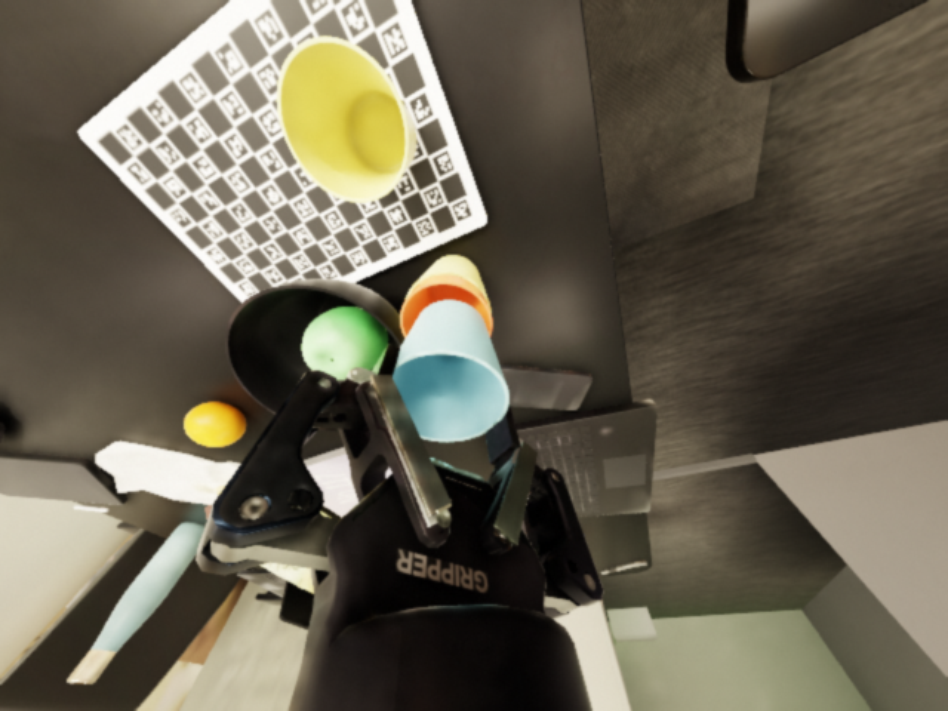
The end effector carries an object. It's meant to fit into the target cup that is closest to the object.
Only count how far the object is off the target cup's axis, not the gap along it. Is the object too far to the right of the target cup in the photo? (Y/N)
Y

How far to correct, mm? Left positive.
4.5 mm

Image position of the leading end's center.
(451, 330)

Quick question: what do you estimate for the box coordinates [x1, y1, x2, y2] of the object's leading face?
[416, 299, 485, 358]

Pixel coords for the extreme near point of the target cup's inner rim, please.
(453, 285)

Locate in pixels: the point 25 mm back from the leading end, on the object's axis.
(449, 348)

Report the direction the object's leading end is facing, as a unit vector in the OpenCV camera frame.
[-0.02, -0.61, 0.79]

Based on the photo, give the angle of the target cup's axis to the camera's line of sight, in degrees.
31

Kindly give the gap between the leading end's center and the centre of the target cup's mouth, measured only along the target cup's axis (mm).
5.5

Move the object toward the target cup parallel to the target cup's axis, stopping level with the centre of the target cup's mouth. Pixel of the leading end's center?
(451, 327)
